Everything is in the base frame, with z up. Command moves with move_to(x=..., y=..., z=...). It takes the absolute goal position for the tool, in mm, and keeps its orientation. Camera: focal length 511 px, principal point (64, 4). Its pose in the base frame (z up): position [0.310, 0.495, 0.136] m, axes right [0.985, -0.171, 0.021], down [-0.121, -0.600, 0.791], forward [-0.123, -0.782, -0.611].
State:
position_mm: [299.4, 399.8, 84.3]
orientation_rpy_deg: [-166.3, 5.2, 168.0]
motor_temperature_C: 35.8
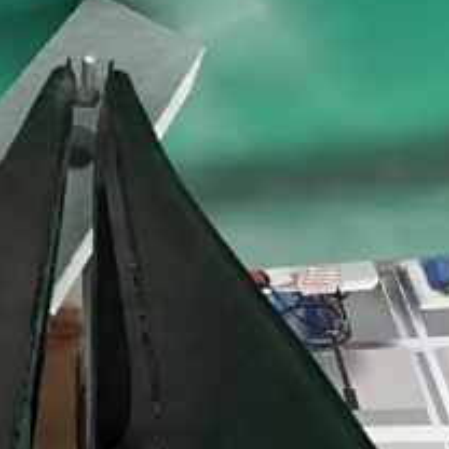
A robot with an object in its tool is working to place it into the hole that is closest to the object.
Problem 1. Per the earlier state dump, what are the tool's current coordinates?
[299.4, 399.8, 84.3]
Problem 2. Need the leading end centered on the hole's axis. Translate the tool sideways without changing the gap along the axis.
move_to(x=296.9, y=400.2, z=85.9)
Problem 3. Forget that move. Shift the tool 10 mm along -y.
move_to(x=299.4, y=389.8, z=84.3)
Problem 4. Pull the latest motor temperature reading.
35.8 C
